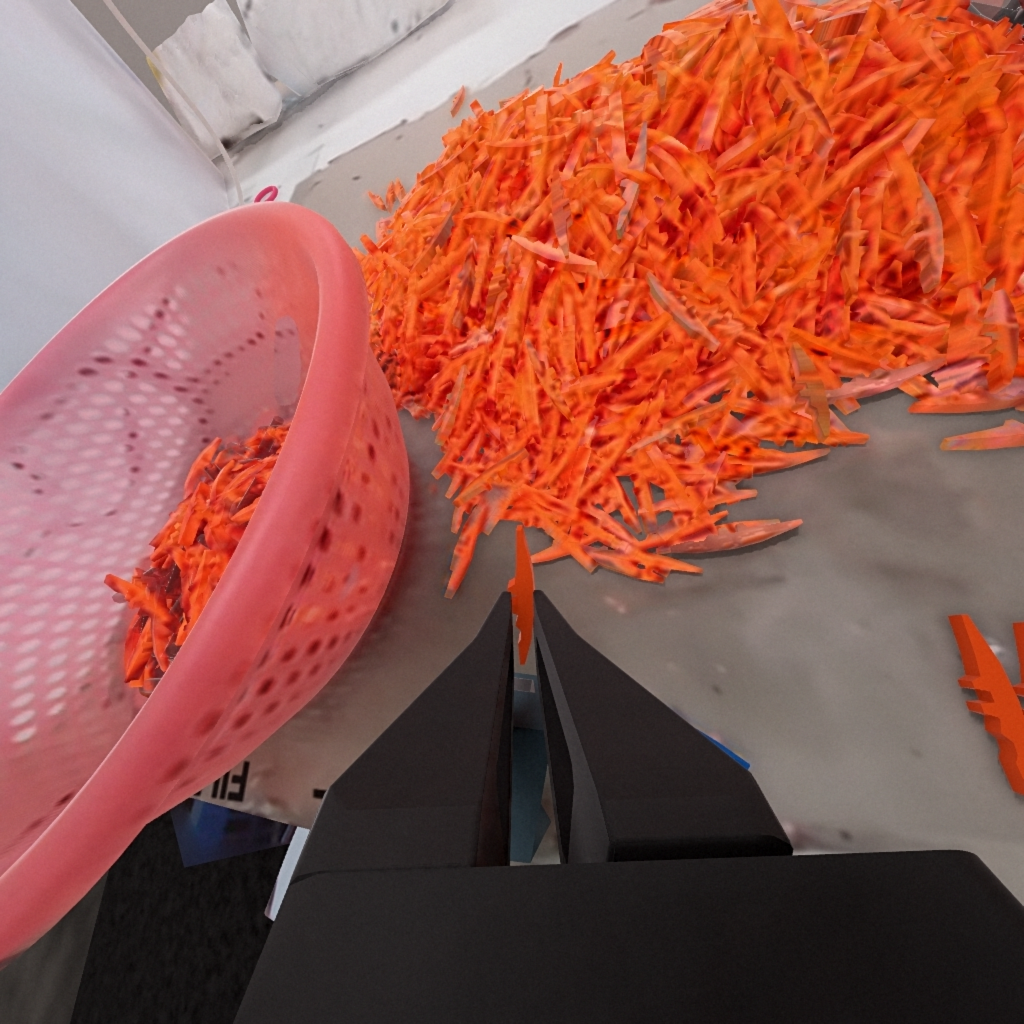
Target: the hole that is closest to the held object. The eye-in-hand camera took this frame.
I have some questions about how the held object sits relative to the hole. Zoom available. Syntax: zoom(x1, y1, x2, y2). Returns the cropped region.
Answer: zoom(410, 580, 600, 770)
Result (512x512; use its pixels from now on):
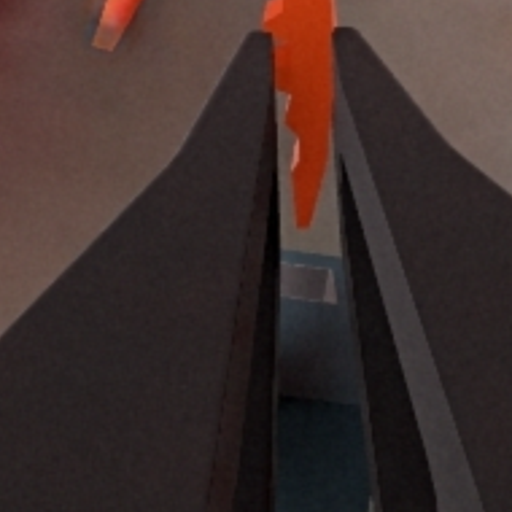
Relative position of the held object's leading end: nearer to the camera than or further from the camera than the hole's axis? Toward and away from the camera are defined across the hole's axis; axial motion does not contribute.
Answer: Nearer
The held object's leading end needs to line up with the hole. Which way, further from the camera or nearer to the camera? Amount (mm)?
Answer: 7.2 mm further
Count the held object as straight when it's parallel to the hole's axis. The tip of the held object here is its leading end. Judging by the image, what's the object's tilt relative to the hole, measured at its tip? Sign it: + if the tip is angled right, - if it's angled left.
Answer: 8.5°
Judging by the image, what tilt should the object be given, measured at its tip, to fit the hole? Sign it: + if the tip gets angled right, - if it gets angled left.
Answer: -8.5°
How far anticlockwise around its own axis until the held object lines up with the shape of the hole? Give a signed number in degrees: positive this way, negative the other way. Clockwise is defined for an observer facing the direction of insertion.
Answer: 6.6
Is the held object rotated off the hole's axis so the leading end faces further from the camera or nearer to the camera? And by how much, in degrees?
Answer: 13.6° further
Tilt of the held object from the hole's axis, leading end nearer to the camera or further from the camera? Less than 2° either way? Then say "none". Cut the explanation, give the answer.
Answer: Further
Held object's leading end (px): (305, 213)
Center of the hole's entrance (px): (292, 280)
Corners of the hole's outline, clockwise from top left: (253, 259), (328, 270), (334, 302), (253, 291)
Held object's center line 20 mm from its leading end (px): (304, 75)
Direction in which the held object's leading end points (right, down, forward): [0.02, 0.96, 0.27]
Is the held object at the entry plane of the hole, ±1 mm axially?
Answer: No
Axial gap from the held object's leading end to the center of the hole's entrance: 12.9 mm
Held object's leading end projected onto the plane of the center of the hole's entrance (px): (289, 310)
